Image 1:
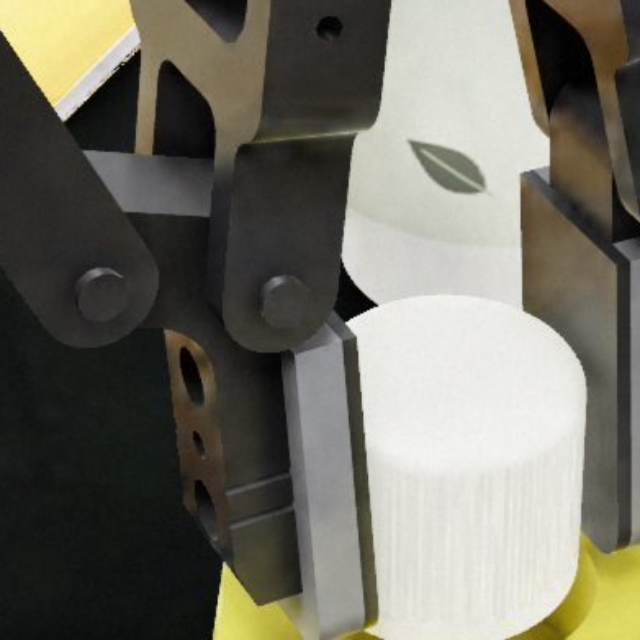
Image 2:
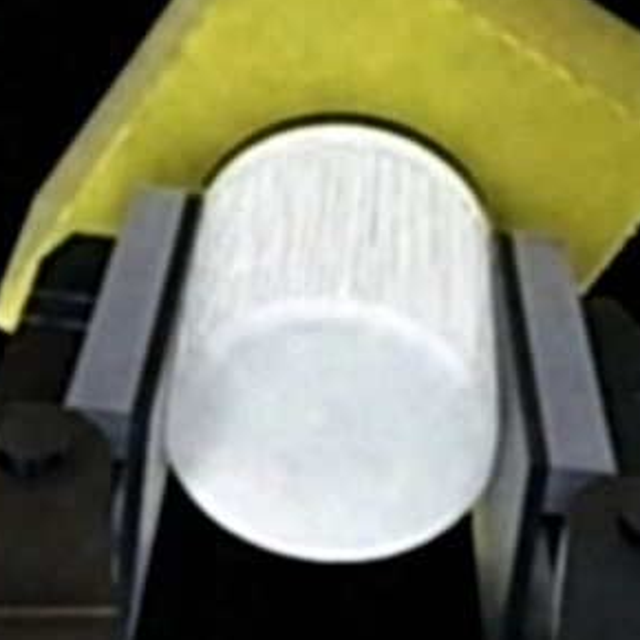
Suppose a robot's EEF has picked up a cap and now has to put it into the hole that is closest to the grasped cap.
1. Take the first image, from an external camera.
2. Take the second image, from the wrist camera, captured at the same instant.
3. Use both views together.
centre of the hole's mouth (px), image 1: x=453, y=584
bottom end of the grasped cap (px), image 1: x=443, y=555
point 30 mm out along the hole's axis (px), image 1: x=445, y=352
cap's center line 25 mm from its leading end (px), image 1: x=447, y=377
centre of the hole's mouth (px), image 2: x=341, y=252
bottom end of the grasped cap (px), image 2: x=341, y=248
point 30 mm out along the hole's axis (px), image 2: x=331, y=453
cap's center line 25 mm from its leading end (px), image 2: x=328, y=439
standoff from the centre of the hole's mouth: 2.5 mm
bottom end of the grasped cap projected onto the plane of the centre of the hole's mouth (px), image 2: x=342, y=234
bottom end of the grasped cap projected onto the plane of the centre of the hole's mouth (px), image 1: x=443, y=574
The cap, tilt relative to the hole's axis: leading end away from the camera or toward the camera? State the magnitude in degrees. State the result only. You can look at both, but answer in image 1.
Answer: away, 6 deg
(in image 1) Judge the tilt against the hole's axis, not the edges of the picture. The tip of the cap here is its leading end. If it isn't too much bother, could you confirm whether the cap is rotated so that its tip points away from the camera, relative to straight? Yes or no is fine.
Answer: Yes
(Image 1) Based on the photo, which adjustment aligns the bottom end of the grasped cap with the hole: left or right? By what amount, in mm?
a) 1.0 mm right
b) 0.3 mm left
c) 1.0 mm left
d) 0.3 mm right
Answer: a
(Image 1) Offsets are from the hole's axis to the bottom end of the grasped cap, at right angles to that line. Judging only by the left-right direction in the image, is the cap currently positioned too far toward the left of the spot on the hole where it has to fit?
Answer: Yes
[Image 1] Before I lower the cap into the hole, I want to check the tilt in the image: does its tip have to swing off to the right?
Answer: Yes
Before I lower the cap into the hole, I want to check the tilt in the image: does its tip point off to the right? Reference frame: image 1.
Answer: No
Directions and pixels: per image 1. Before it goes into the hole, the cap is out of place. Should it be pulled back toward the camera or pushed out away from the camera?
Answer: Pulled back
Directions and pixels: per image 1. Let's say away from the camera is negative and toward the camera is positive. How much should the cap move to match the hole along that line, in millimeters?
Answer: +1.8 mm
